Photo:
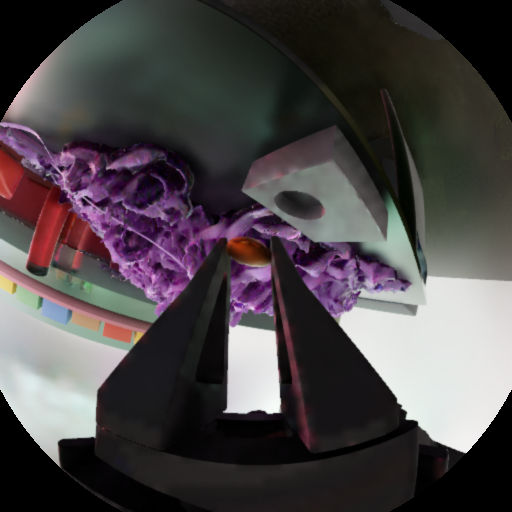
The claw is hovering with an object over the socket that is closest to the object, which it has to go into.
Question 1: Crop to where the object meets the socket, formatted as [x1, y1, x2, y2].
[180, 140, 390, 350]
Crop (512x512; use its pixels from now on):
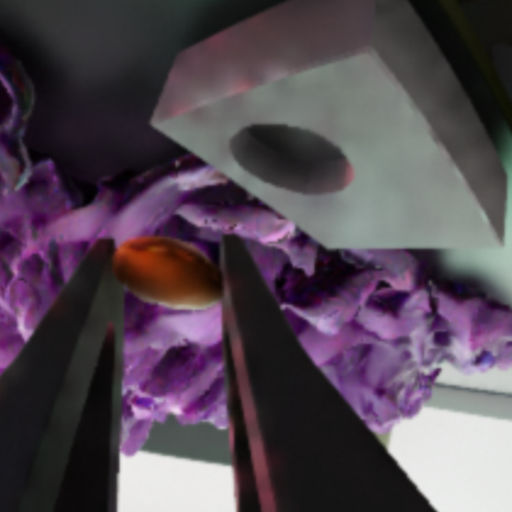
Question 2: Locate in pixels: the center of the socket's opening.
(291, 162)
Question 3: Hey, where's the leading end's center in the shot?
(178, 241)
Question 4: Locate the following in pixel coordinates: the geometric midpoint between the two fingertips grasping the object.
(169, 258)
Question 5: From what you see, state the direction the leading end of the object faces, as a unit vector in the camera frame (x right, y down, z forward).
[0.26, -0.94, 0.22]
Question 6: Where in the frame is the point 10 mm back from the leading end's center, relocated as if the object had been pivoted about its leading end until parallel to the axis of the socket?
(161, 292)
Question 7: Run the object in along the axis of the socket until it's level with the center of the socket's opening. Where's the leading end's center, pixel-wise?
(204, 162)
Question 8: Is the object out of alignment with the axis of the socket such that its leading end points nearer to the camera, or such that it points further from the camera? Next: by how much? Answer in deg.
Further, 1°
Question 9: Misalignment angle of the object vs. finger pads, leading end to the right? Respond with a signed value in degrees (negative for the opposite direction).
17
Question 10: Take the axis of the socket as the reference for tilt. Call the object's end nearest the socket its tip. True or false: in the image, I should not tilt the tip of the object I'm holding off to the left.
True
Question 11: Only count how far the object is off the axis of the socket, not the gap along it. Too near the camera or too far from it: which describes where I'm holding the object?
Too far from it.
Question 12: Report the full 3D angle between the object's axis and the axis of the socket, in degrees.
2°
